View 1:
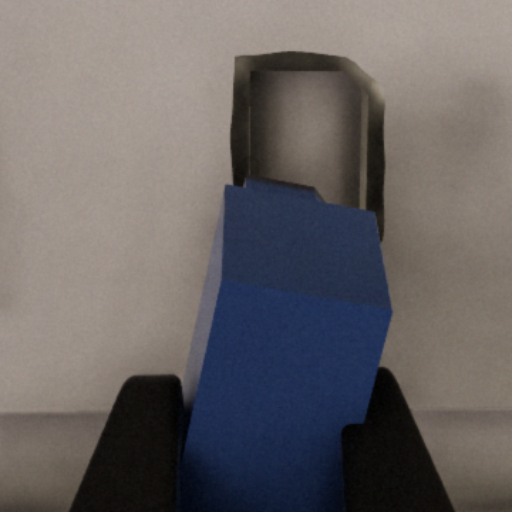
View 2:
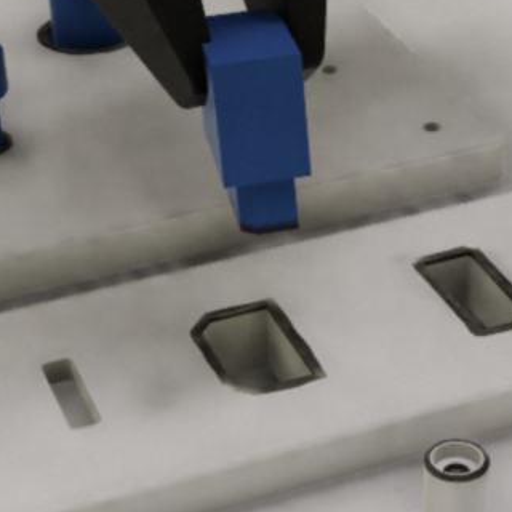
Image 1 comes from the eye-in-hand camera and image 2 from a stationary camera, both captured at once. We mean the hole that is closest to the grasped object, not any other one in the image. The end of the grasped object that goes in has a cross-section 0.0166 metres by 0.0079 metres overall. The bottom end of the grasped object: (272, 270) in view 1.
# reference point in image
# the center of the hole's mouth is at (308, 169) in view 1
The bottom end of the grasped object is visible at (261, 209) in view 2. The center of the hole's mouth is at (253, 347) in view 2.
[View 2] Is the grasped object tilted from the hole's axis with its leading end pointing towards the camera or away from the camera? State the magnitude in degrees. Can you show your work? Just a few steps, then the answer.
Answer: If it were straight, the grasped object would be seen about 60° from end-on
It's seen about 66° from end-on
Its tail end leans 66 - 60 = 6° away from the camera, so its leading end points towards the camera
Answer: Towards, 6°
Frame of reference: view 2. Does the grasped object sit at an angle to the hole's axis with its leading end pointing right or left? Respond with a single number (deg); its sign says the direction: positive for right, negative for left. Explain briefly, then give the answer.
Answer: Leading end at (261, 209)
20 mm back along its center line: (248, 77)
If it were straight, that would be at (255, 83)
The difference has a component of 6.4 px left
At about 7.29 px/mm, that's 6.4 / 7.29 = 0.9 mm
Its tail end leans asin(0.9 / 20) = 3° that way, so its leading end points right
Answer: +3
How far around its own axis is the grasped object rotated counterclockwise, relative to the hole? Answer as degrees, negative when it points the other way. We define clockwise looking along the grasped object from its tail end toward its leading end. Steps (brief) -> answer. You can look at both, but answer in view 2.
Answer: Across its leading end, its midline runs from (234, 213) to (289, 205)
Matched to the hole, that would run from (235, 215) to (287, 203)
So it's rolled about 11° clockwise
Answer: -11
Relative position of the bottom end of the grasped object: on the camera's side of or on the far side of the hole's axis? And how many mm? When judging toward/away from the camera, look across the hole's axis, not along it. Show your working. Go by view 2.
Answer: View 2: leading end at (261, 209), hole at (253, 347)
View 1: leading end at (272, 270), hole at (308, 169)
Let g be the gap along the axis, d the offset away from view 2's camera, and s the offset to the right in view 2
s ≈ 2.3 mm
In view 2 it looks 19.7 mm out along the axis: 0.82 g + 0.57 d = 19.7
In view 1 it looks 8.3 mm out along the axis: 0.25 g + 0.87 d - 0.42 s = 8.3
Solving: g = 20.8 mm, d = 4.7 mm
Answer: Far side, 4.7 mm
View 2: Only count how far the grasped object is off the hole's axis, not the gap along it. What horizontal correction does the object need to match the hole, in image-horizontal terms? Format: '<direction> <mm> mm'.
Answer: left 2.3 mm
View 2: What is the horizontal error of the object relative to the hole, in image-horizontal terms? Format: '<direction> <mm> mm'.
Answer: right 2.3 mm
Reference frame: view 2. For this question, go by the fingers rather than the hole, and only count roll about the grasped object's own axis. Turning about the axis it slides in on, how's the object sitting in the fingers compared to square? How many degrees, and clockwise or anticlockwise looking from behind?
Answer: 12 degrees clockwise
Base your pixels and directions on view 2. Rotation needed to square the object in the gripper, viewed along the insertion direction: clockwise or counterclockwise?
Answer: Counterclockwise
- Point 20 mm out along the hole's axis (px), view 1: (314, 228)
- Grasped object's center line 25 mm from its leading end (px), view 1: (276, 419)
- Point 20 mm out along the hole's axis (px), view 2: (246, 231)
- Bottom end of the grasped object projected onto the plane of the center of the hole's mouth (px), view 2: (267, 329)
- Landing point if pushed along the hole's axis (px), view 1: (271, 204)
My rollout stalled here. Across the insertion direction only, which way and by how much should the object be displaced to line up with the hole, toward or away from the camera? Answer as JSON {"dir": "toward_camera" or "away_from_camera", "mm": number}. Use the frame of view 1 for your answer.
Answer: {"dir": "toward_camera", "mm": 3.3}
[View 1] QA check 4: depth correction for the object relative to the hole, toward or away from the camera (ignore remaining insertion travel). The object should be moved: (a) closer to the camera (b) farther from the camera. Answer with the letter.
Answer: a
